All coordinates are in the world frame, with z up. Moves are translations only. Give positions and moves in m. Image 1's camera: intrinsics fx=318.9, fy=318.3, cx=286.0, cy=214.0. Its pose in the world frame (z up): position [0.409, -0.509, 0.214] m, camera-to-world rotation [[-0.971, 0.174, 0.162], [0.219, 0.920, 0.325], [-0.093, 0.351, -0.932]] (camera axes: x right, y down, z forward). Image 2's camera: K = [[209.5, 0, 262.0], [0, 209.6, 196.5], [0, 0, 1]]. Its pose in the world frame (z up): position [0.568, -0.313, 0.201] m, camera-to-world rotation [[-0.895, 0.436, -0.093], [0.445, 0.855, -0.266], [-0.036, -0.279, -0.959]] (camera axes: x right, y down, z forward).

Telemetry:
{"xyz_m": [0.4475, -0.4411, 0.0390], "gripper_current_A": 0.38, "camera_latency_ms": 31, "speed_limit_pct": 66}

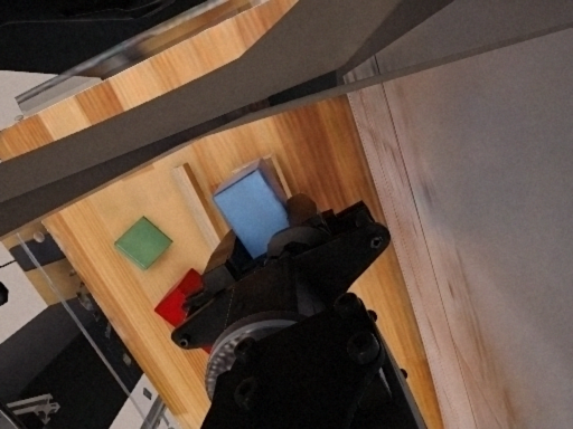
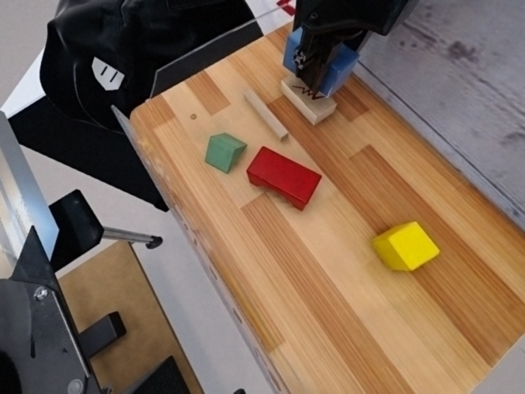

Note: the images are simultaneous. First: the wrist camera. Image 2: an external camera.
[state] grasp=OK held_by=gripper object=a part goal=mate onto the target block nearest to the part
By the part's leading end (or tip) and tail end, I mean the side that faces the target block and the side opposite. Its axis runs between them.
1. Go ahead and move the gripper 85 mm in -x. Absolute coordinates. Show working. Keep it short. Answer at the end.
Now at [0.4475, -0.4411, 0.0390]
Move by [-0.0850, 0.0000, 0.0000]
x: 0.4475 - 0.0850 = 0.3625
y: -0.4411 + 0.0000 = -0.4411
z: 0.0390 + 0.0000 = 0.0390
Answer: [0.3625, -0.4411, 0.0390]
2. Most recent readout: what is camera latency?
31 ms
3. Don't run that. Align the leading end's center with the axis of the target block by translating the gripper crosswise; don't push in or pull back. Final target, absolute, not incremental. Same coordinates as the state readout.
[0.4504, -0.4391, 0.0390]
